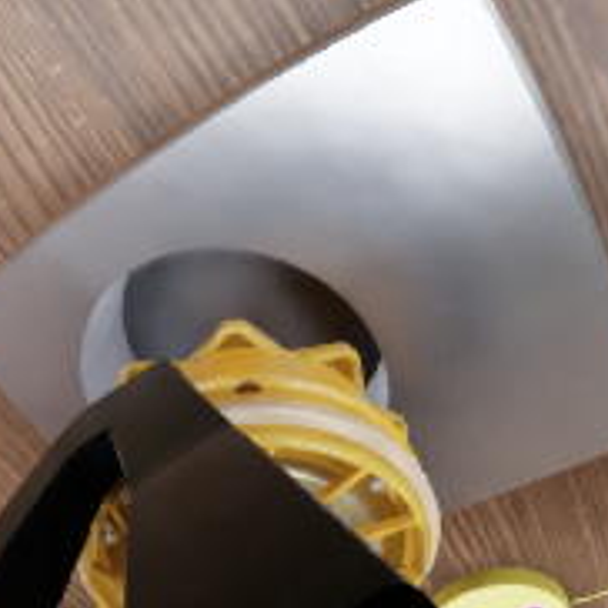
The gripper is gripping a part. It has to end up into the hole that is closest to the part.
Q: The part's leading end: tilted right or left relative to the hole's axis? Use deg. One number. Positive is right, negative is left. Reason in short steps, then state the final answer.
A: Leading end at [249, 455]
10 mm back along its center line: [251, 499]
If it were straight, that would be at [238, 497]
The difference has a component of 12.2 px right
At about 6.61 px/mm, that's 12.2 / 6.61 = 1.8 mm
Its rear end leans asin(1.8 / 10) = 10° that way, so its leading end points left
So: -10
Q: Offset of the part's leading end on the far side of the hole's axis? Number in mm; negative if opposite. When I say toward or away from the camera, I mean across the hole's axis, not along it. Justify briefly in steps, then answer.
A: Leading end at [249, 455], hole at [228, 394]
Gap along the axis ≈ 8.7 mm
Pushed straight in, it lands at [256, 423]
Its miss has a component of 19.8 px to the far side
Scale that way ≈ 4.68 px/mm
Offset = 19.8 / 4.68 = 4.2 mm
So: +4.2
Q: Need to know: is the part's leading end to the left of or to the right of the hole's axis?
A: right
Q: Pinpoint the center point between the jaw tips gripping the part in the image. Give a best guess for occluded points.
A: [245, 515]
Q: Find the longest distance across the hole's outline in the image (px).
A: 312
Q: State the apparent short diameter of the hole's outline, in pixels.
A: 254
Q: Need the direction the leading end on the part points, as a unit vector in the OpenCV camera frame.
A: [-0.06, -0.65, 0.75]
